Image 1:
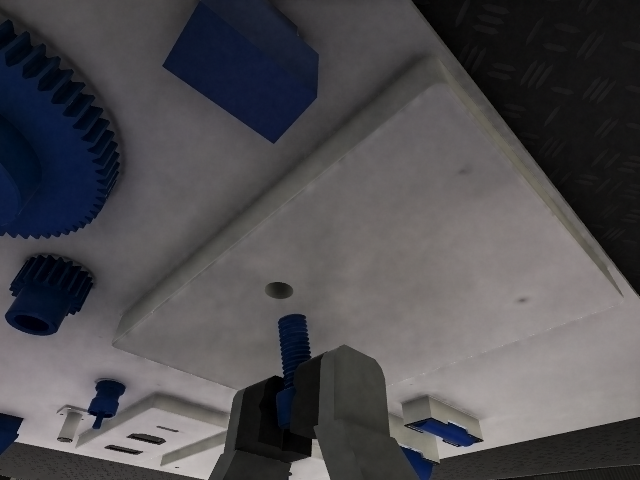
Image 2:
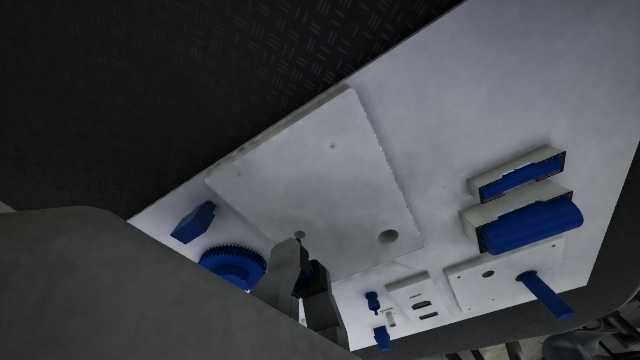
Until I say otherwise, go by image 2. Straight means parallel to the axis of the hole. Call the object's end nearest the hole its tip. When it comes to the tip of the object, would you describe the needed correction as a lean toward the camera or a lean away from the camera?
Toward
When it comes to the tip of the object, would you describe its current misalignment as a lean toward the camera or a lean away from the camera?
Away
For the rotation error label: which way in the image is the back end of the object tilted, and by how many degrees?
Right, 12°
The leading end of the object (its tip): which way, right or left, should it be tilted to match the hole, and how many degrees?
Right, 12°
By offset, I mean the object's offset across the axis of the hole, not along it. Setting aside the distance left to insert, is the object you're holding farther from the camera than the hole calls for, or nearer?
Nearer
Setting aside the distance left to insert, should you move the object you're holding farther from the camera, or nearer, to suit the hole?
Farther
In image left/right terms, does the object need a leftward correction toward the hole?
No
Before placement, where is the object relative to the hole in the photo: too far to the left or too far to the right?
It's too far to the left.
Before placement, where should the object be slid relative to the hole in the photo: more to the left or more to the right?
It should be slid more to the right.
